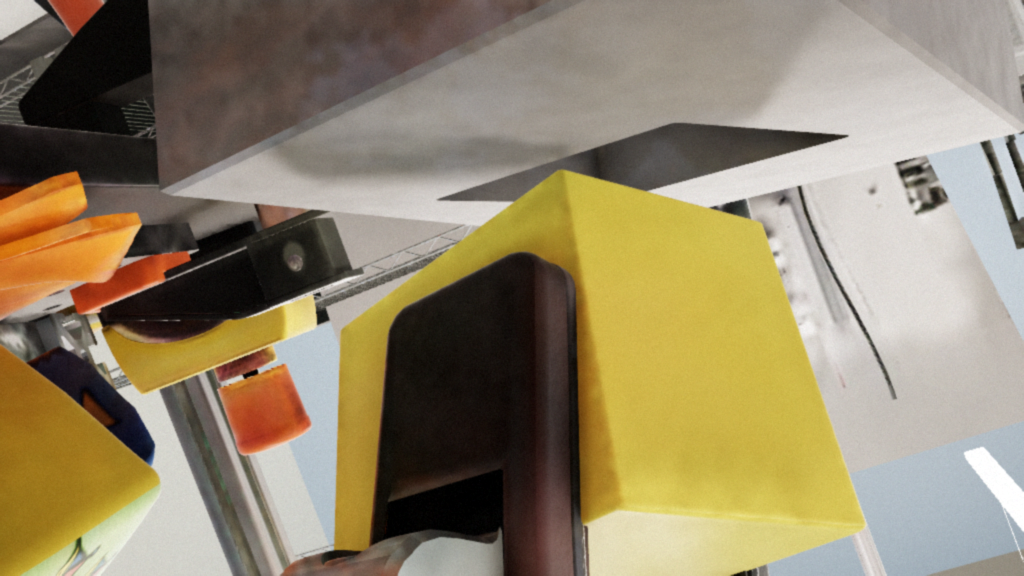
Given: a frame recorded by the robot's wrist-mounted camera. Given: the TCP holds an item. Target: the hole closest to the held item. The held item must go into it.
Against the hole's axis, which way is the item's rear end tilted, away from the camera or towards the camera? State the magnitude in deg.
29° towards
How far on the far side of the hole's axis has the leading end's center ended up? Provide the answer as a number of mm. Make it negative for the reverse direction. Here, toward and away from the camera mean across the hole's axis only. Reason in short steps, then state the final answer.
Leading end at x=542, y=278, hole at x=632, y=169
Gap along the axis ≈ 14.8 mm
Pushed straight in, it lands at x=529, y=163
Its miss has a component of 19.5 px towards the camera
Scale that way ≈ 1.84 px/mm
Offset = 19.5 / 1.84 = 10.6 mm
So: -10.6
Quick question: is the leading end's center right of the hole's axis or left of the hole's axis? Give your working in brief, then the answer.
Leading end at x=542, y=278, hole at x=632, y=169
Gap along the axis ≈ 14.8 mm
Pushed straight in, it lands at x=529, y=163
Its miss has a component of 101.3 px left
Scale that way ≈ 7.59 px/mm
Offset = 101.3 / 7.59 = 13.3 mm
So: Left
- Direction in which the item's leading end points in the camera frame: [-0.11, -0.81, 0.58]
